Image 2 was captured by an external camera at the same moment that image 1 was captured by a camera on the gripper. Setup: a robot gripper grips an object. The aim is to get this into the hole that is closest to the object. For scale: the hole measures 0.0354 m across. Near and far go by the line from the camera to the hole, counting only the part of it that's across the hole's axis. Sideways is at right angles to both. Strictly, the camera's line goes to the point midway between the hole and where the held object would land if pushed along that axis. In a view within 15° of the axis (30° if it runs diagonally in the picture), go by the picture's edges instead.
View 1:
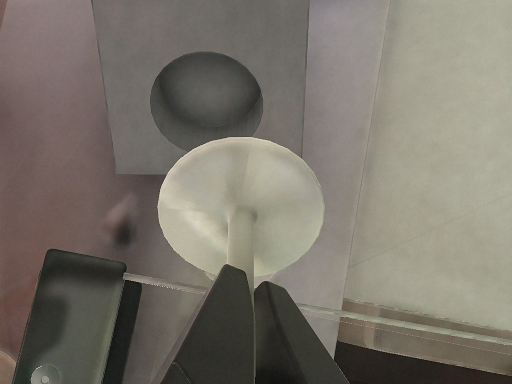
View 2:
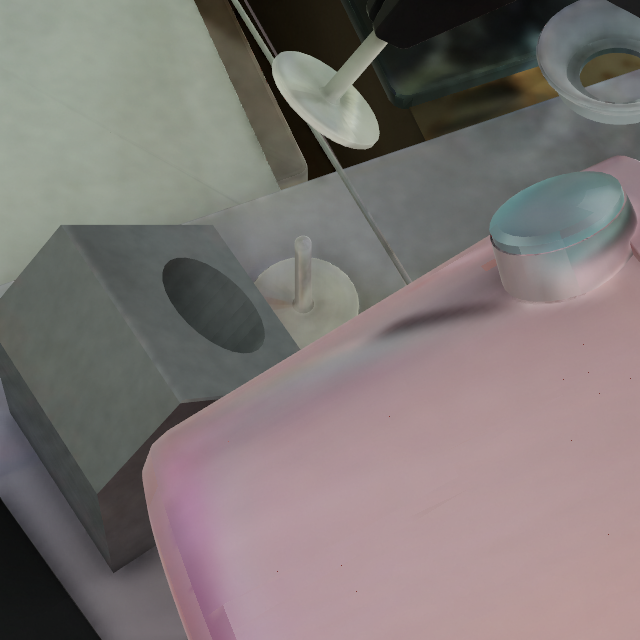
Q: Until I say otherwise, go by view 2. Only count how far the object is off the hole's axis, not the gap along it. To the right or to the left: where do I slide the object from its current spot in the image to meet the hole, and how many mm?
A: To the right, 14.3 mm
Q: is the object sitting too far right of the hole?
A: no
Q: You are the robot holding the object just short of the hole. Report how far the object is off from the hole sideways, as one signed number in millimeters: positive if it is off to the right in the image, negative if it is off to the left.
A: -14.3 mm
